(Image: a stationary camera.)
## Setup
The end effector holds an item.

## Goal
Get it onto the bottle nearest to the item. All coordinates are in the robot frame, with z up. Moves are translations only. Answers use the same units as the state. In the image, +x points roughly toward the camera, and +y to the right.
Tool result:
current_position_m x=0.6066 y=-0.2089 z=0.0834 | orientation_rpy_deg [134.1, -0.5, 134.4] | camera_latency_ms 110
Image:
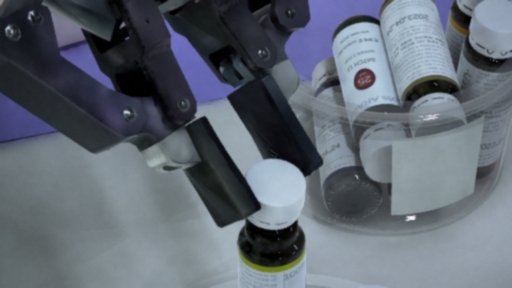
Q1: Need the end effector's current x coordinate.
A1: 0.6066 m

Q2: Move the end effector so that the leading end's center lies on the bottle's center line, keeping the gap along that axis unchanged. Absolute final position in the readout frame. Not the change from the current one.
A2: x=0.6067 y=-0.2087 z=0.0834
